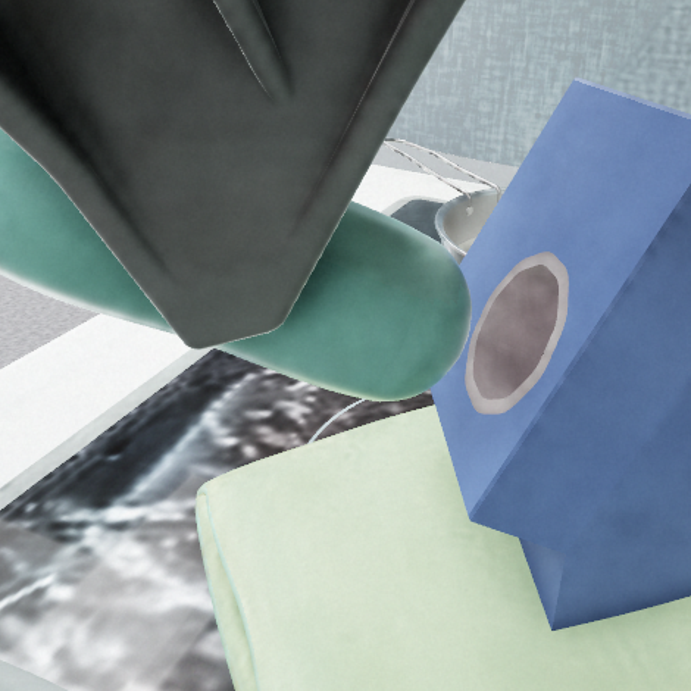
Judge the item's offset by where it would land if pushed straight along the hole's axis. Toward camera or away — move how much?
16.6 mm away from the camera.

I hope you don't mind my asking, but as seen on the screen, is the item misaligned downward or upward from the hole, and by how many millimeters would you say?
Downward, 5.3 mm

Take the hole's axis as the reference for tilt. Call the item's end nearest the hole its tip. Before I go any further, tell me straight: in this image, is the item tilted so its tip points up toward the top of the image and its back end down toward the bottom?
Yes

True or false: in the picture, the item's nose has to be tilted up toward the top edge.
False

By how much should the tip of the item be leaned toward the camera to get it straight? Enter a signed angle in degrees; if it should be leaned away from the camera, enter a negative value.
-2°

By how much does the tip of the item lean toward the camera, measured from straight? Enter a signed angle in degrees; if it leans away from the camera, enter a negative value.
2°
